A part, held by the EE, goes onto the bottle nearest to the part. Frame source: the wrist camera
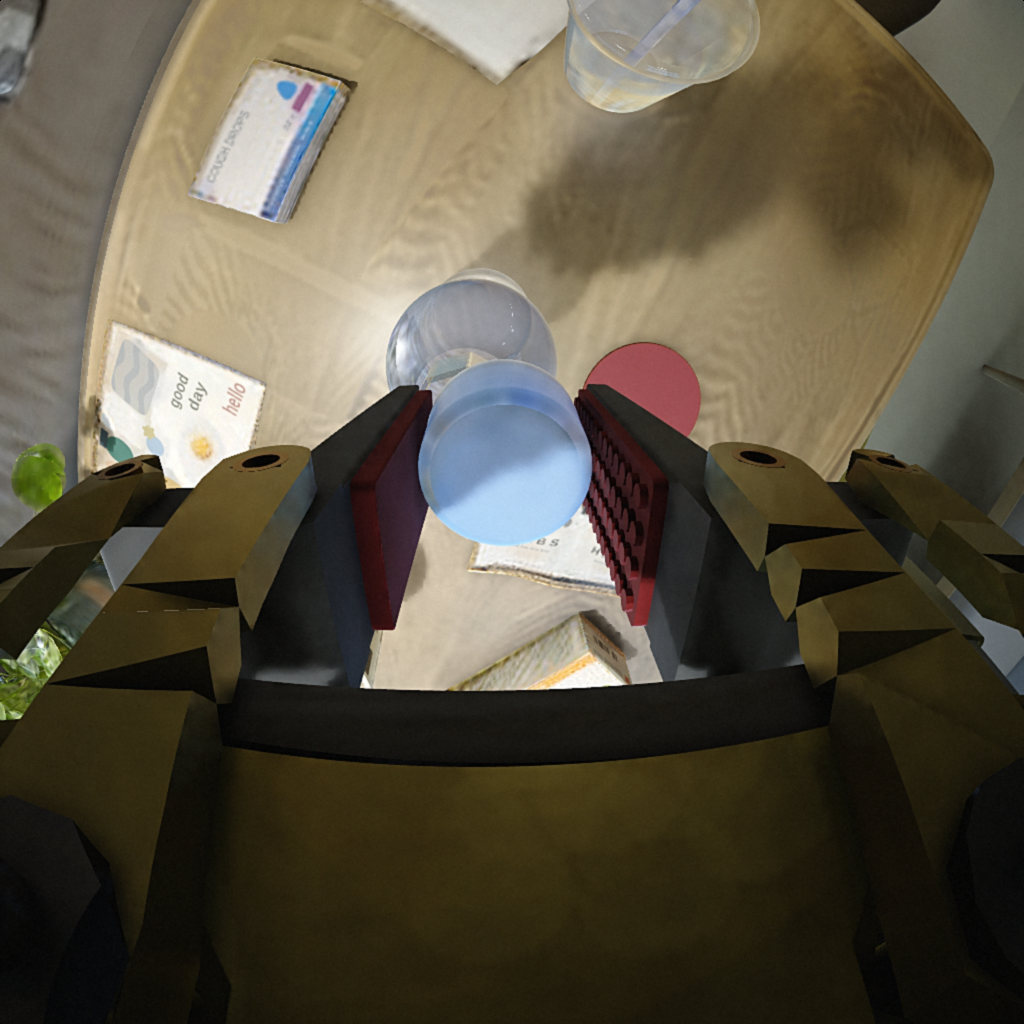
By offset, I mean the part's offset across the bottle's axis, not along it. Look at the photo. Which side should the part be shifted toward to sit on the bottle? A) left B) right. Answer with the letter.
A
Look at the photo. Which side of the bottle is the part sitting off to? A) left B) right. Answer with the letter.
B
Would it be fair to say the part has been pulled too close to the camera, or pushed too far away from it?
pulled
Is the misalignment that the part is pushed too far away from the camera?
No
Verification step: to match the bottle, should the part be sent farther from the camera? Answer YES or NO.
YES
